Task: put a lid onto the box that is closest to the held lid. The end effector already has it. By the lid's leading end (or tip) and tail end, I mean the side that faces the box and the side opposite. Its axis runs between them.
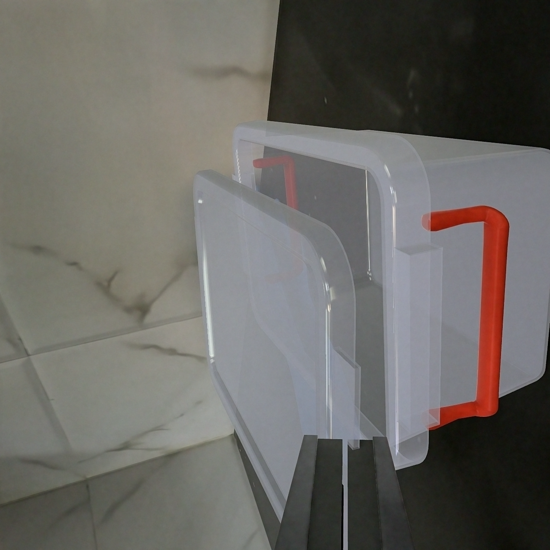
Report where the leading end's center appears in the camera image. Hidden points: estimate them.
(259,334)
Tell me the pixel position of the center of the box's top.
(294,266)
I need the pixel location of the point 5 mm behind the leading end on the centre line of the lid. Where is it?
(249,336)
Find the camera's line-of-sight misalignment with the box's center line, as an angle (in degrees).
70.4 degrees
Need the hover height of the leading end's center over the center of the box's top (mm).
29.7 mm
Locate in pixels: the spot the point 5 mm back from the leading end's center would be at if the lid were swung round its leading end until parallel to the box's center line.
(249,336)
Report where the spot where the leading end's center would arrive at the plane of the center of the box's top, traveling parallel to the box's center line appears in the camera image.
(313,320)
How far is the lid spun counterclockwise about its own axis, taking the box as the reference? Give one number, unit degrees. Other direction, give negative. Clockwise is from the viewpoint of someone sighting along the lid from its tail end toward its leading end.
0.7
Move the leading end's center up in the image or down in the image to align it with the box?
up
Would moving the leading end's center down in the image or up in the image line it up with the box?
up
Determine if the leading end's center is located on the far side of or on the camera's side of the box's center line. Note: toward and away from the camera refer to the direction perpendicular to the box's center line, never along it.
camera's side
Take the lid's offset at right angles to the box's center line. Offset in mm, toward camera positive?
10.1 mm
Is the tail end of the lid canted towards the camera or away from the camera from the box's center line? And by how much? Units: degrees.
towards, 0.6 degrees
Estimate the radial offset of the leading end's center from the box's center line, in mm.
31.6 mm
